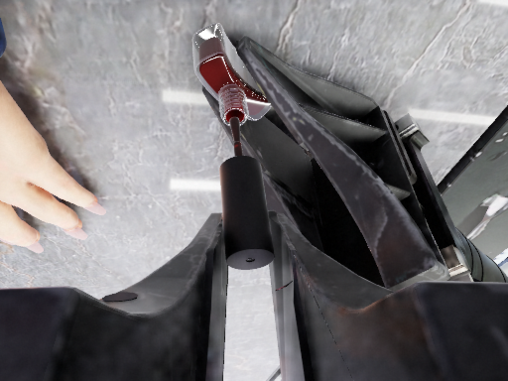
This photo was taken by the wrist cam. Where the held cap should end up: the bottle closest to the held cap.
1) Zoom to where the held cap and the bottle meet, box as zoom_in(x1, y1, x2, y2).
zoom_in(180, 70, 310, 200)
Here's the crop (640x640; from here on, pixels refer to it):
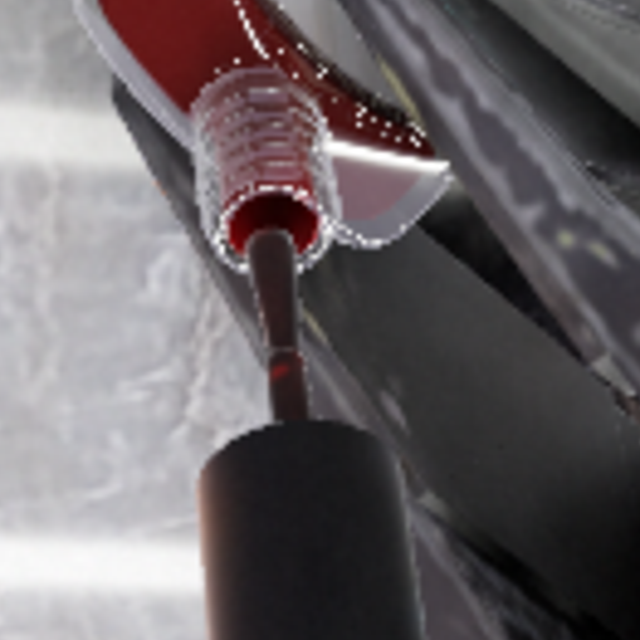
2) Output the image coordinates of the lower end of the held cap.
(269, 240)
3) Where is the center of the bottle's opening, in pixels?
(272, 228)
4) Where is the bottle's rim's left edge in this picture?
(229, 233)
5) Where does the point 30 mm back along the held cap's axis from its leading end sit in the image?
(302, 540)
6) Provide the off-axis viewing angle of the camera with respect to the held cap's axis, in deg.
45.0°
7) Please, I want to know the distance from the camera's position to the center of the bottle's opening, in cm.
17.1 cm
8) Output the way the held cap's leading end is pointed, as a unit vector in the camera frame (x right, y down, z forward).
[-0.11, -0.81, 0.57]
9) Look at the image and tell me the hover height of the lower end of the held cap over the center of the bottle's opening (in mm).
6.7 mm
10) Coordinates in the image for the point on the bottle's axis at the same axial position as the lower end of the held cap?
(278, 283)
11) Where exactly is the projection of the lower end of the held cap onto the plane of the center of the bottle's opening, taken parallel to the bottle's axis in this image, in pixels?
(263, 184)
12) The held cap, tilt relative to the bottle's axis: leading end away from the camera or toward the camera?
Toward
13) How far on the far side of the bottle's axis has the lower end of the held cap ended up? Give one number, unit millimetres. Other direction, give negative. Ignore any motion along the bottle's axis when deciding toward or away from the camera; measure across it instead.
-4.8
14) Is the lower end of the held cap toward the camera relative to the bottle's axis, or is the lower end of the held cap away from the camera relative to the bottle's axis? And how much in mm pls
Toward, 4.8 mm
